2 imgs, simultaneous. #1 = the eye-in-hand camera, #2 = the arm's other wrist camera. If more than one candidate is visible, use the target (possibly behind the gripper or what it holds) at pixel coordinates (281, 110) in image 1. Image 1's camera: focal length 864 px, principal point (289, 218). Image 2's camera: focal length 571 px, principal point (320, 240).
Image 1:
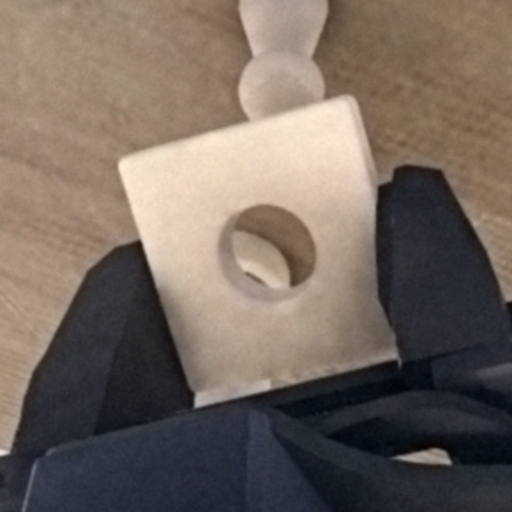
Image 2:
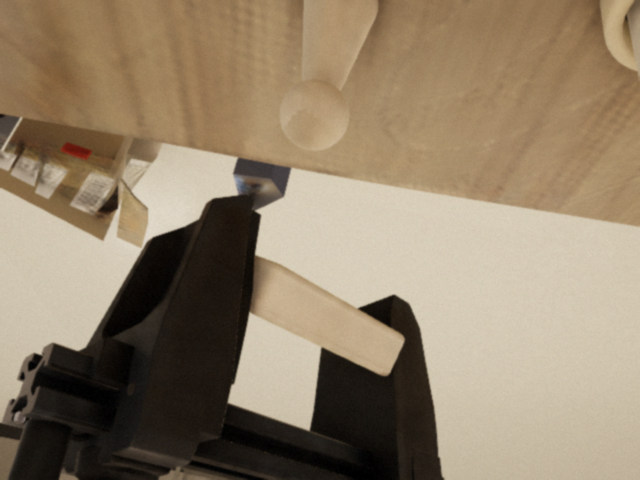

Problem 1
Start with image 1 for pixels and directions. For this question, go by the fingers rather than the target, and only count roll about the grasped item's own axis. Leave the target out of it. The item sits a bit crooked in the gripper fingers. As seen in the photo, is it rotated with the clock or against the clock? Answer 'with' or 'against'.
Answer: with
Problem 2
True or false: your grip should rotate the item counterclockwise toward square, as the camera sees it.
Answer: True
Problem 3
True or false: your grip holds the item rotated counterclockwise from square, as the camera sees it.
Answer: False
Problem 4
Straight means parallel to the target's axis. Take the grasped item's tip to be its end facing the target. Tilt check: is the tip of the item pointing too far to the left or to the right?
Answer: right
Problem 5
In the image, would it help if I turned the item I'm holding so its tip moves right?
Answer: No
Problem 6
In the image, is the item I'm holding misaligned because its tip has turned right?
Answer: Yes
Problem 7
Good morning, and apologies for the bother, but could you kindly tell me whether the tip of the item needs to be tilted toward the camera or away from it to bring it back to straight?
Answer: Toward
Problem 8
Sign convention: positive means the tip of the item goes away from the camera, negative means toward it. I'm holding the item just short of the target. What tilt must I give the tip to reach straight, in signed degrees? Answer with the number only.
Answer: -24
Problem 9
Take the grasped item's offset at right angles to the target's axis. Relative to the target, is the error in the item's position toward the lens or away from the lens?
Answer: Away from the lens
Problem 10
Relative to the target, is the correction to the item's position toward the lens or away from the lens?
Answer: Toward the lens
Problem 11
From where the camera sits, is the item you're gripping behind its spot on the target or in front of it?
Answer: Behind
